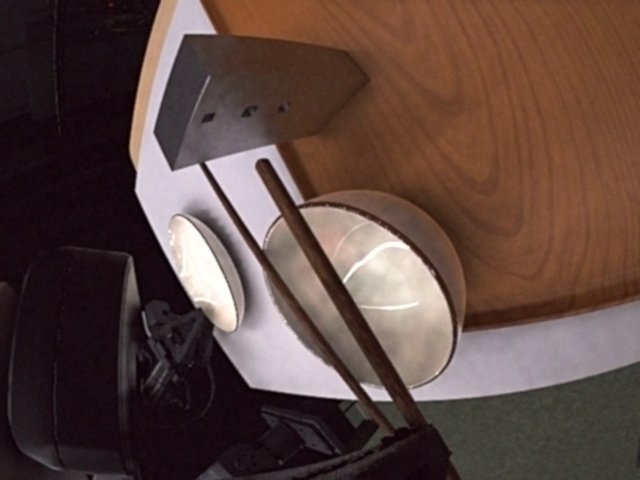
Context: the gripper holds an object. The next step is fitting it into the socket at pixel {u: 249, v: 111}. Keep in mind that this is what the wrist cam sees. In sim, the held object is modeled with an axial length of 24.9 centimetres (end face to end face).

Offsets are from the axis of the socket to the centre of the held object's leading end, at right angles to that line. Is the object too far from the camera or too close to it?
Too far from the camera, by 4.6 mm.
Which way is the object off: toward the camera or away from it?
Away from the camera, 4.6 mm.
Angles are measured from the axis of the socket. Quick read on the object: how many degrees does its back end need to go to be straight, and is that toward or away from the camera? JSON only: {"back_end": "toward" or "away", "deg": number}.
{"back_end": "away", "deg": 16}
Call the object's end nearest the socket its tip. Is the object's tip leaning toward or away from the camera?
It's leaning away from the camera.
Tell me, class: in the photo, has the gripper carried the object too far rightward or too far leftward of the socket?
It has carried it too far leftward.
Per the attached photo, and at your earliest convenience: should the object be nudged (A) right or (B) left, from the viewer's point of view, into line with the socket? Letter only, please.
A
